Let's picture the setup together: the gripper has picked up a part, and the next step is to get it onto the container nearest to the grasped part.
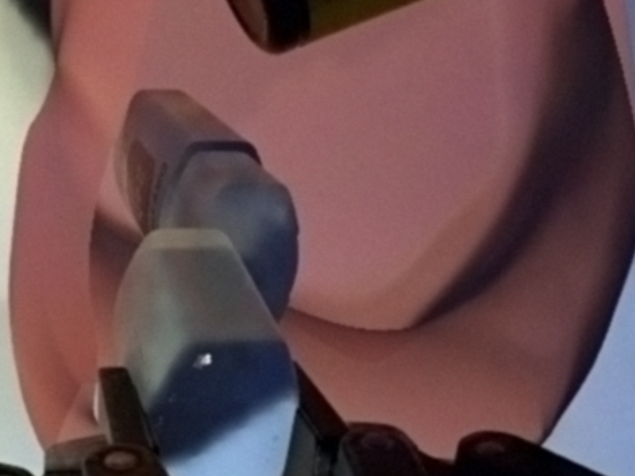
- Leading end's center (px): (177, 319)
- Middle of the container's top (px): (246, 267)
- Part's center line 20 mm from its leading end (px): (194, 370)
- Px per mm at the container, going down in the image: 4.1
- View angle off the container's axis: 29.3°
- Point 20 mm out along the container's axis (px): (274, 305)
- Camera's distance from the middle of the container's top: 19.2 cm
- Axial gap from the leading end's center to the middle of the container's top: 2.7 mm
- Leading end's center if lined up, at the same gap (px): (249, 272)
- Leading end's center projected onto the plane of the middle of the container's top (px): (175, 314)
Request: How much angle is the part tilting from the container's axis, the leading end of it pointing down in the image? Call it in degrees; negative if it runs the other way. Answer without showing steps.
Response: -5.4
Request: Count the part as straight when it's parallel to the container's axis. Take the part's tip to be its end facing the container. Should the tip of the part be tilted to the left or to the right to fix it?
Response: The tip should be tilted to the left.
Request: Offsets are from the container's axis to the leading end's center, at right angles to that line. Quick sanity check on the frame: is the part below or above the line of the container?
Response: Below
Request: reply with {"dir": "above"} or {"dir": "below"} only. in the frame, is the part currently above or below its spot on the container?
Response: {"dir": "below"}
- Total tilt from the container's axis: 5.8°
